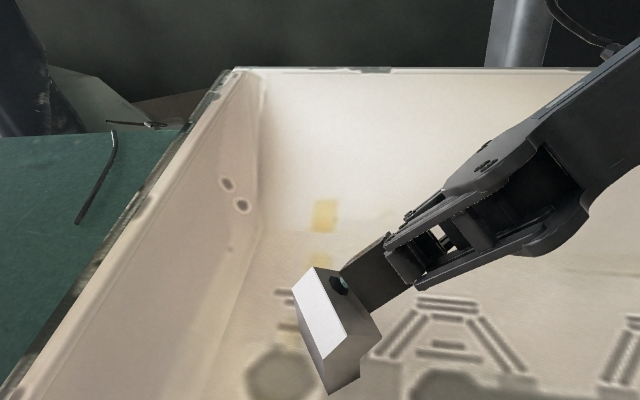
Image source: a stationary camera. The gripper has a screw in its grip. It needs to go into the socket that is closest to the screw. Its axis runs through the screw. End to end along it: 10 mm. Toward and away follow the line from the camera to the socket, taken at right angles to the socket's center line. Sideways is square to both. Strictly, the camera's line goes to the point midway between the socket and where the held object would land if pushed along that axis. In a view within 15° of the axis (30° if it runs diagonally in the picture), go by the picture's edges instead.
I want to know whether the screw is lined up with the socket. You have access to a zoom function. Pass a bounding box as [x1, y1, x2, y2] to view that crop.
[270, 230, 370, 330]
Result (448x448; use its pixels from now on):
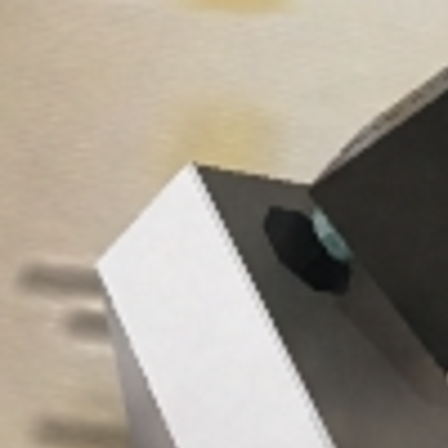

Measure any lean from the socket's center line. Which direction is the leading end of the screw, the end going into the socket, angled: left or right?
left

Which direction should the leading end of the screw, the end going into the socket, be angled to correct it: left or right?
right

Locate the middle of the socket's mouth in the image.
[307, 250]

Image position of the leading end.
[325, 237]

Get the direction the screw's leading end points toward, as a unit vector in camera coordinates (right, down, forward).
[-0.80, 0.52, 0.30]

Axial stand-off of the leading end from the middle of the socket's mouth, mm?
2.2 mm

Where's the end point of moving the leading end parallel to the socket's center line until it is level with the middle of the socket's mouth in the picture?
[309, 254]

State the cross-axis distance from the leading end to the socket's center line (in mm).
0.4 mm
